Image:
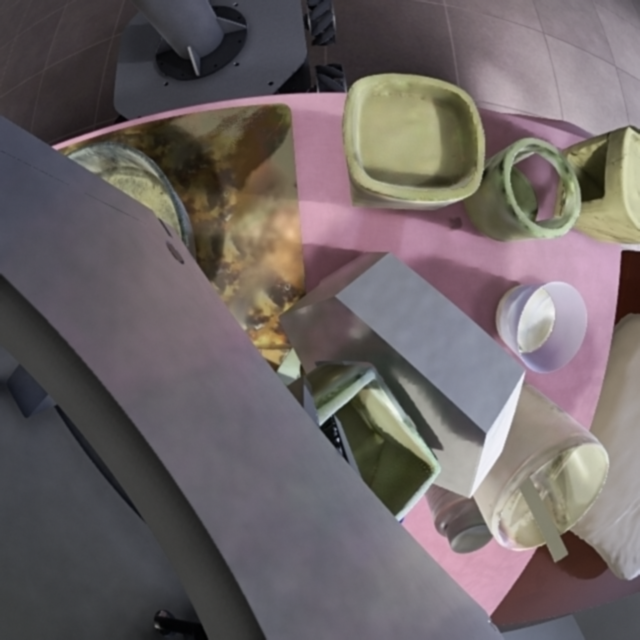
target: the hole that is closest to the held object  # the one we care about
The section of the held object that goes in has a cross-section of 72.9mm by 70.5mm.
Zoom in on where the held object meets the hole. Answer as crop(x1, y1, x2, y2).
crop(260, 270, 530, 540)
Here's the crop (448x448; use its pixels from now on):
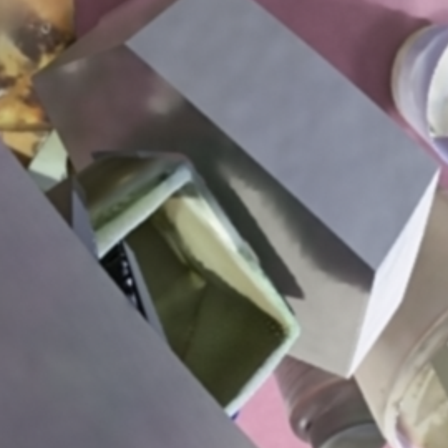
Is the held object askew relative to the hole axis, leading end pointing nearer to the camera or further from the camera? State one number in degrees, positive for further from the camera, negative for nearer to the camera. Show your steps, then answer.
If it were straight, the held object would be seen about 71° from end-on
It's seen about 74° from end-on
Its back end leans 74 - 71 = 3° further from the camera, so its leading end points nearer to the camera
Answer: -3
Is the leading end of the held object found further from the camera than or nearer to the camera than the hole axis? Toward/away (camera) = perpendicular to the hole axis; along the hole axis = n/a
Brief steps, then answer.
Leading end at [195, 236], hole at [185, 230]
Gap along the axis ≈ 5.7 mm
Pushed straight in, it lands at [207, 224]
Its miss has a component of 19.7 px nearer to the camera
Scale that way ≈ 0.95 px/mm
Offset = 19.7 / 0.95 = 20.7 mm
Answer: nearer
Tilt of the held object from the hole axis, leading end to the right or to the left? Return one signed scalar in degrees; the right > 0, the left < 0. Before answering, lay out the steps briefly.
Leading end at [195, 236]
20 mm back along its center line: [150, 277]
If it were straight, that would be at [153, 279]
The difference has a component of 3.6 px to the left
At about 3.14 px/mm, that's 3.6 / 3.14 = 1.1 mm
Its back end leans asin(1.1 / 20) = 3° that way, so its leading end points to the right
Answer: 3
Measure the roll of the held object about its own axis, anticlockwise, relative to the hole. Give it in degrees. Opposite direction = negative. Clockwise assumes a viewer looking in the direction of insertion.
3
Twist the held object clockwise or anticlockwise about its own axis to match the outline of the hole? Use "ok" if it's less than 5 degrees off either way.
ok
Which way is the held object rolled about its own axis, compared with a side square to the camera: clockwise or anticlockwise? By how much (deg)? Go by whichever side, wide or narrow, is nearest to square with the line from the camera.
clockwise, 27 degrees
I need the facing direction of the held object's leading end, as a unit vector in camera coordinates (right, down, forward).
[0.75, -0.57, 0.33]
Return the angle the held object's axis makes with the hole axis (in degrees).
4 degrees
